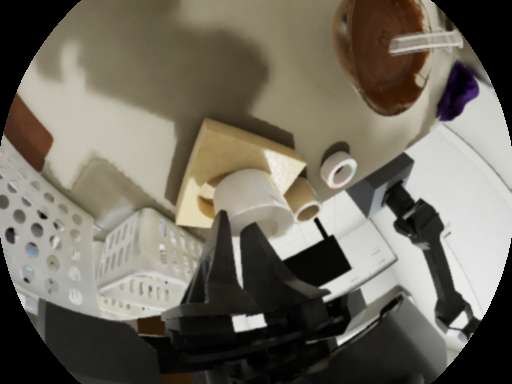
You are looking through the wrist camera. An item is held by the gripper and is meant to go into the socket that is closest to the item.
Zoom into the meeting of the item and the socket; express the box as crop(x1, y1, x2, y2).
crop(170, 100, 350, 280)
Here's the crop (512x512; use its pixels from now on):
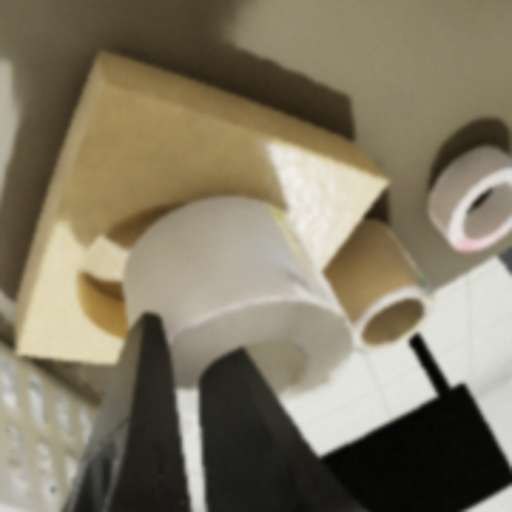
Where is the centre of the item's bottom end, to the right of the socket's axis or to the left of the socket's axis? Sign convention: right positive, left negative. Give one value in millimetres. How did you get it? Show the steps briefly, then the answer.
Leading end at (215,274), socket at (174,281)
Gap along the axis ≈ 3.4 mm
Pushed straight in, it lands at (213,267)
Its miss has a component of 41.8 px right
Scale that way ≈ 3.06 px/mm
Offset = 41.8 / 3.06 = 13.7 mm
Answer: 13.7
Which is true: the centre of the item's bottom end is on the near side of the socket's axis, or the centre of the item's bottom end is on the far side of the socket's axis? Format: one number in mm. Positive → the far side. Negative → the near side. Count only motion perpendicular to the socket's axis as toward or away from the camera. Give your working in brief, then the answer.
Leading end at (215,274), socket at (174,281)
Gap along the axis ≈ 3.4 mm
Pushed straight in, it lands at (213,267)
Its miss has a component of 2.5 px to the near side
Scale that way ≈ 2.09 px/mm
Offset = 2.5 / 2.09 = 1.2 mm
Answer: -1.2
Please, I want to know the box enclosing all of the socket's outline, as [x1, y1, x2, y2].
[75, 202, 267, 343]
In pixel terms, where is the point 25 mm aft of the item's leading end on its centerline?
(235,332)
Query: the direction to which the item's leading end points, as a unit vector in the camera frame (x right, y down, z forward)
[-0.27, -0.65, 0.71]
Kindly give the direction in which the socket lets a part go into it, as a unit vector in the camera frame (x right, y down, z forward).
[-0.29, -0.68, 0.67]
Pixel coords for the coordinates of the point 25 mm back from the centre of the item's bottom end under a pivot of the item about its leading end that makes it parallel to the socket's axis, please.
(237,334)
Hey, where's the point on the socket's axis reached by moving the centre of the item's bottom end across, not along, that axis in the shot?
(176,289)
